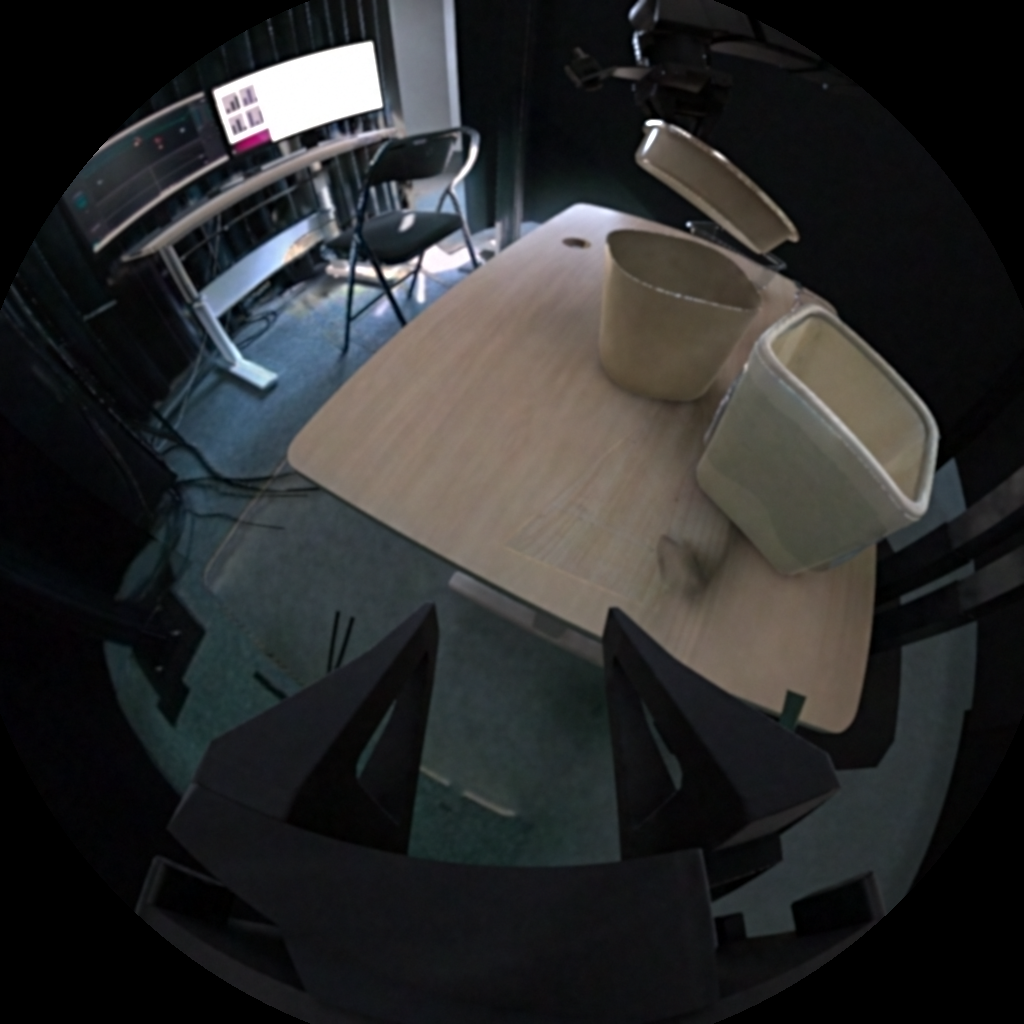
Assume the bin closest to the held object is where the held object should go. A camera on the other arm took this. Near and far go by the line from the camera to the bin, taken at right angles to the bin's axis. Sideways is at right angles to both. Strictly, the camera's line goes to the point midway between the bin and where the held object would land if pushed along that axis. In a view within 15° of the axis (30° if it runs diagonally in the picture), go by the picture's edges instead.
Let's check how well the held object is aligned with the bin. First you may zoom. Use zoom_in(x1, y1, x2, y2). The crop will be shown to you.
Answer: zoom_in(540, 110, 850, 420)
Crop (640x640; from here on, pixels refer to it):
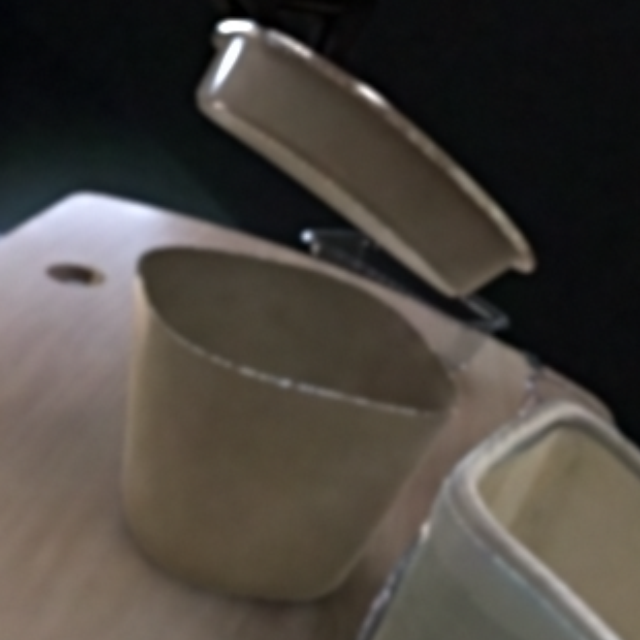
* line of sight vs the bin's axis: 69°
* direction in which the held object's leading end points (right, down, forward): [-0.43, 0.47, 0.77]
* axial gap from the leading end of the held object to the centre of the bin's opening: 58.4 mm
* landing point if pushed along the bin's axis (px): [295, 304]

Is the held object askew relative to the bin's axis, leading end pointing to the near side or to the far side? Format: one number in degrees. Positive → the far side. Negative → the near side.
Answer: -16

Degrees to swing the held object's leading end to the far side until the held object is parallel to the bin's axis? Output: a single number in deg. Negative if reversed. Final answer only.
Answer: +16

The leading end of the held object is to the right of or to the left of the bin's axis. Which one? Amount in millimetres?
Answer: 3.6 mm left

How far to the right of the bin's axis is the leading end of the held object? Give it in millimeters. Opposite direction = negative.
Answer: -3.6
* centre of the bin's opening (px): [300, 315]

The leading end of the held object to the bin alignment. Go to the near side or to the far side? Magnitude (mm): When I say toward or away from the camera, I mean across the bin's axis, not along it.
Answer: Unclear from this view: probably between 20.0 mm to the near side and 8.0 mm to the near side. A closer look or another angle would help.

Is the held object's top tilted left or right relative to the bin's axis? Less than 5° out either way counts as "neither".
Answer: right
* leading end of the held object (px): [326, 192]
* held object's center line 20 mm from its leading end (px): [353, 160]
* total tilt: 26°
